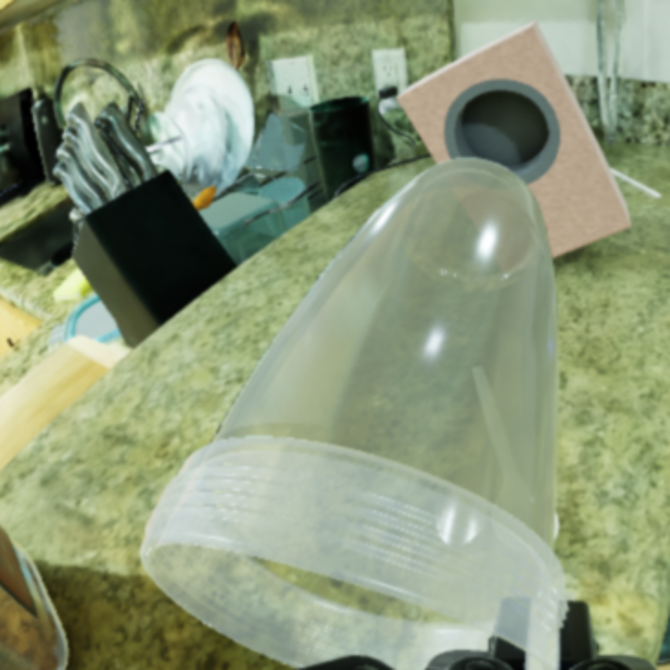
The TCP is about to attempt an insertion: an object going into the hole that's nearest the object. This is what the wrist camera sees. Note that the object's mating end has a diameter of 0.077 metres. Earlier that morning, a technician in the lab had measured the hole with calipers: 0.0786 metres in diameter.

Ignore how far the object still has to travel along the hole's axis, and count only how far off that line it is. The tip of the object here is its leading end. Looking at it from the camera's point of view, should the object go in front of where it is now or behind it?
behind
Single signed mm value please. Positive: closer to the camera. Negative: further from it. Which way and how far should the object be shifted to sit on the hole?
-25.4
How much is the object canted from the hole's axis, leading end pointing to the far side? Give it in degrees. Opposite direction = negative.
-5
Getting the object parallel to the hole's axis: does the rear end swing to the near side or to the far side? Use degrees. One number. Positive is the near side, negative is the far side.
+5
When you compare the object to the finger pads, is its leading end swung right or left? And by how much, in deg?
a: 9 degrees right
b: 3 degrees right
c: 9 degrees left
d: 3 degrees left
b
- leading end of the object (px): [472, 221]
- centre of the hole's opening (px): [501, 135]
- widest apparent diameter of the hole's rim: 96 px
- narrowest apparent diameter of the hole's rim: 89 px
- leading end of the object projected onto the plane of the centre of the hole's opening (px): [512, 108]
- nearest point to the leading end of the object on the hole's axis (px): [455, 264]
